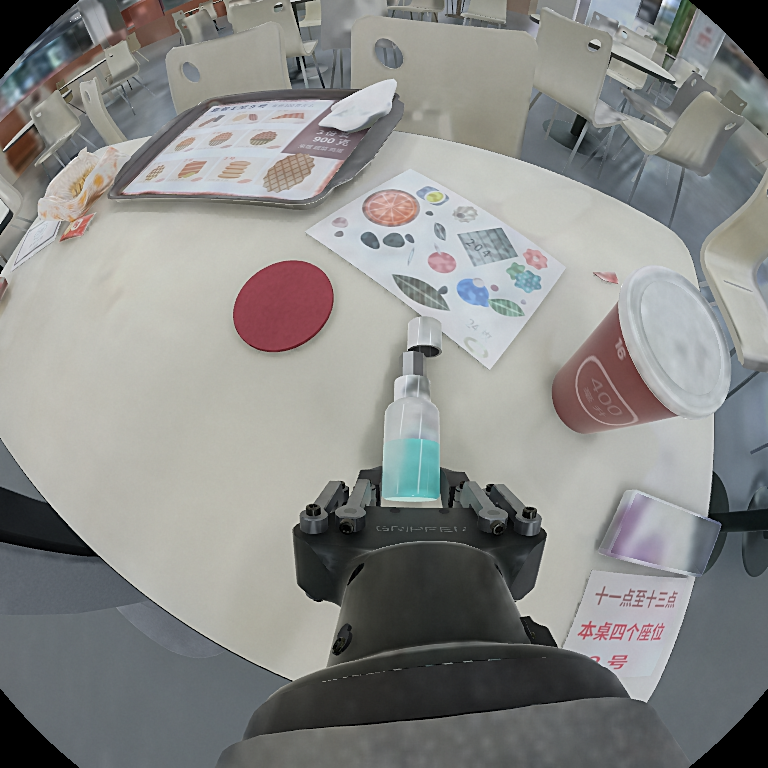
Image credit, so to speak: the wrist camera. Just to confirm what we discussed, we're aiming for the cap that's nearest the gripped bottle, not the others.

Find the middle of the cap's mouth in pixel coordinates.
(424, 351)

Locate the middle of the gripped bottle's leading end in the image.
(412, 357)

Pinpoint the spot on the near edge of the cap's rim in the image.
(425, 345)

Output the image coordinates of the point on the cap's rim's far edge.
(424, 357)

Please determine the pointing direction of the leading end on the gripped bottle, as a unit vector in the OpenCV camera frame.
[0.04, -0.91, 0.41]

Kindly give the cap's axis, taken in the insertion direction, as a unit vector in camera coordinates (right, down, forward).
[0.05, -0.95, 0.30]

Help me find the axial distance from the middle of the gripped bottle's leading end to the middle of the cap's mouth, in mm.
3.7

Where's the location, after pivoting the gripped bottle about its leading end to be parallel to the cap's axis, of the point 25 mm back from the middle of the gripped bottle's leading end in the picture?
(411, 390)

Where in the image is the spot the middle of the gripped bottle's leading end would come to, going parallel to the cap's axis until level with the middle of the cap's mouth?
(412, 353)

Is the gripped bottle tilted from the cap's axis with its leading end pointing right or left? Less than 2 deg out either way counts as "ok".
ok

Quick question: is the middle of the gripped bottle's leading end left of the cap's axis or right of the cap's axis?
left

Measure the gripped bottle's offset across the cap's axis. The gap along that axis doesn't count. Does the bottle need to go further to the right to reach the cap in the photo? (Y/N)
Y

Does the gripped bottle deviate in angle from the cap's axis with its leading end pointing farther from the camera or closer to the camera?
farther

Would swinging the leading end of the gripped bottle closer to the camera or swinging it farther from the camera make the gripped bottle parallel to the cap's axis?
closer

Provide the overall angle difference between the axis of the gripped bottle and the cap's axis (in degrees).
7
